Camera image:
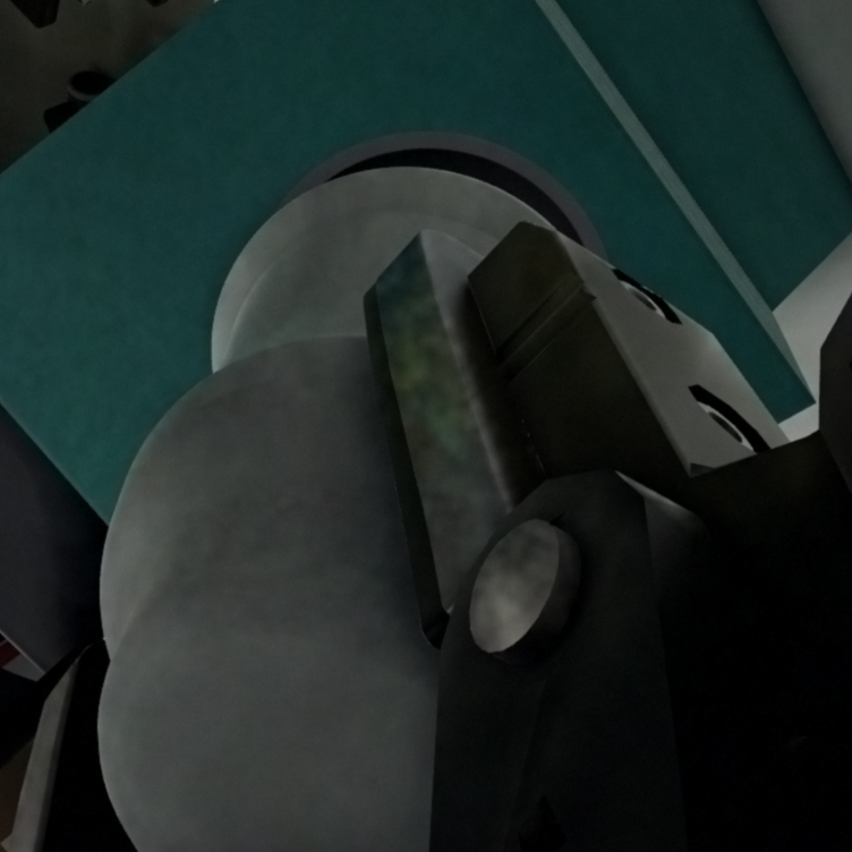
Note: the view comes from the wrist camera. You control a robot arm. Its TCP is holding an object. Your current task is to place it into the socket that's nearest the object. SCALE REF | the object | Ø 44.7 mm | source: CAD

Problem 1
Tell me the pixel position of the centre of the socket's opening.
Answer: (429, 308)
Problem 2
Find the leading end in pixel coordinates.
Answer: (409, 358)
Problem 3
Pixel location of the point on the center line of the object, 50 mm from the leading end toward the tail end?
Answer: (353, 603)
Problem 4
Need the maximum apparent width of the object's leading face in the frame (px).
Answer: 396 px
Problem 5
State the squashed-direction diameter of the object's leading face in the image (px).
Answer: 366 px
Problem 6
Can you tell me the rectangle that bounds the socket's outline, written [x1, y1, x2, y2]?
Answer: [267, 149, 596, 454]
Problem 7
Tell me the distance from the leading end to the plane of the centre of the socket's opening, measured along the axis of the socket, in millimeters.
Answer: 31.2 mm
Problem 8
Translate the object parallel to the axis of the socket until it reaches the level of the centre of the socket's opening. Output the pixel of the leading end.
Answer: (430, 264)
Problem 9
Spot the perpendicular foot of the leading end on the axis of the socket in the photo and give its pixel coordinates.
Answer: (408, 410)
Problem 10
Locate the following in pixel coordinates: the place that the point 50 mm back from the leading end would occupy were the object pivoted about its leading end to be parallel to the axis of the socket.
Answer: (347, 631)
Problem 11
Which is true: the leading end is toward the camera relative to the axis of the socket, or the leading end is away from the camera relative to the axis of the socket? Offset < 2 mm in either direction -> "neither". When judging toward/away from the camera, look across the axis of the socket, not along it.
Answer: toward
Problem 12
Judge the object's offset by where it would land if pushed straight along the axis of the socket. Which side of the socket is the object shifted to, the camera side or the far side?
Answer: The camera side, 6.4 mm.
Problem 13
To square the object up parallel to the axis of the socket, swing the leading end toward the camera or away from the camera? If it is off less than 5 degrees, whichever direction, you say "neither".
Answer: neither
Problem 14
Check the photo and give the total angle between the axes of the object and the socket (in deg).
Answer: 3 degrees
